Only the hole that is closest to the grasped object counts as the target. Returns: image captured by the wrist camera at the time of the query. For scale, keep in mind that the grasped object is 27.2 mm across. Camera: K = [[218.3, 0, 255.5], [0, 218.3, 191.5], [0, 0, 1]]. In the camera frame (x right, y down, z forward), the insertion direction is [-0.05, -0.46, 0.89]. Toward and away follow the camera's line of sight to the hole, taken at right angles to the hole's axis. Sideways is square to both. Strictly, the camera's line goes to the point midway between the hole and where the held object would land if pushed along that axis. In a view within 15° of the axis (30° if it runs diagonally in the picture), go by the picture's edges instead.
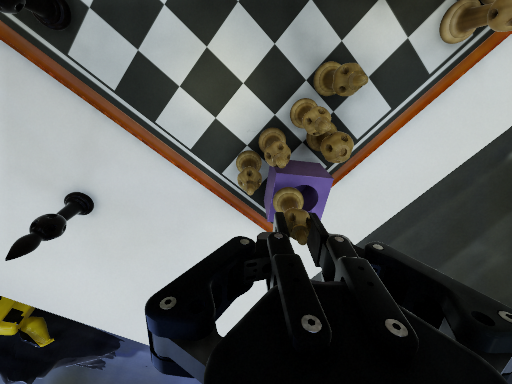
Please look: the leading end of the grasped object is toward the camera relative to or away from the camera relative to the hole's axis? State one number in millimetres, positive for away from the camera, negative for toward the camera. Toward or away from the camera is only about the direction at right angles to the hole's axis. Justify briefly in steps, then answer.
Leading end at [287, 200], hole at [302, 199]
Gap along the axis ≈ 5.5 mm
Pushed straight in, it lands at [286, 197]
Its miss has a component of 7.7 px toward the camera
Scale that way ≈ 0.92 px/mm
Offset = 7.7 / 0.92 = 8.4 mm
Answer: -8.4

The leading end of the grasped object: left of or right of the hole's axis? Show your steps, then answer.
Leading end at [287, 200], hole at [302, 199]
Gap along the axis ≈ 5.5 mm
Pushed straight in, it lands at [286, 197]
Its miss has a component of 13.6 px left
Scale that way ≈ 1.09 px/mm
Offset = 13.6 / 1.09 = 12.5 mm
Answer: left

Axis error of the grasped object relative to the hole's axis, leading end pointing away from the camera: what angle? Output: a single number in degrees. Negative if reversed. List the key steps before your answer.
If it were straight, the grasped object would be seen about 31° from end-on
It's seen about 23° from end-on
Its tail end leans 31 - 23 = 8° toward the camera, so its leading end points away from the camera
Answer: 8

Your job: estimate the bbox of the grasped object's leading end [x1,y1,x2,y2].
[272, 186, 302, 214]

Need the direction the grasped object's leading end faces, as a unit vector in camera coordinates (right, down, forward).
[0.00, -0.34, 0.94]

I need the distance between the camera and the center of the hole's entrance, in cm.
20.8 cm

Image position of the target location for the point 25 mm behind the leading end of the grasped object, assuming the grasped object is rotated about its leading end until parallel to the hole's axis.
[293, 215]
